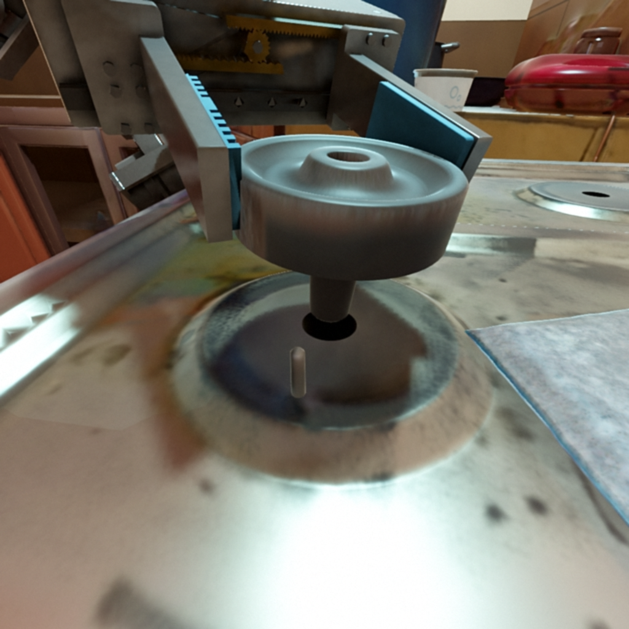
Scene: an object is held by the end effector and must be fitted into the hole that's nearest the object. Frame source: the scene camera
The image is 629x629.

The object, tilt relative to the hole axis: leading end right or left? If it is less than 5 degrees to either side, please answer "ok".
ok
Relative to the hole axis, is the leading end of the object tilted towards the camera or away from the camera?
away
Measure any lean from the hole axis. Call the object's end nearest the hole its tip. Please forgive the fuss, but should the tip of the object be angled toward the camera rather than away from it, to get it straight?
Yes
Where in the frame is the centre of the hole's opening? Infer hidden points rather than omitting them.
(329, 323)
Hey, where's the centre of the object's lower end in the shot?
(329, 310)
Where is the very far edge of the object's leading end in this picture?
(329, 298)
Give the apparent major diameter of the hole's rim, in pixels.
55
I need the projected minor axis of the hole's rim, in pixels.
32
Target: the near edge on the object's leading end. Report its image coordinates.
(328, 323)
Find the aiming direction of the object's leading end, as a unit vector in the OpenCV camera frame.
[-0.07, 0.77, 0.64]
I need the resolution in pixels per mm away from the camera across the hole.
1.5
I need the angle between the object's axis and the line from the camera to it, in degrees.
51
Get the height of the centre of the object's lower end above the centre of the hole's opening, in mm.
6
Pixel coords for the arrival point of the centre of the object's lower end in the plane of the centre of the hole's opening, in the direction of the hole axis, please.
(328, 324)
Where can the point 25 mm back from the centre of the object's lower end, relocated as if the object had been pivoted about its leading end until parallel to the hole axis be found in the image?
(331, 247)
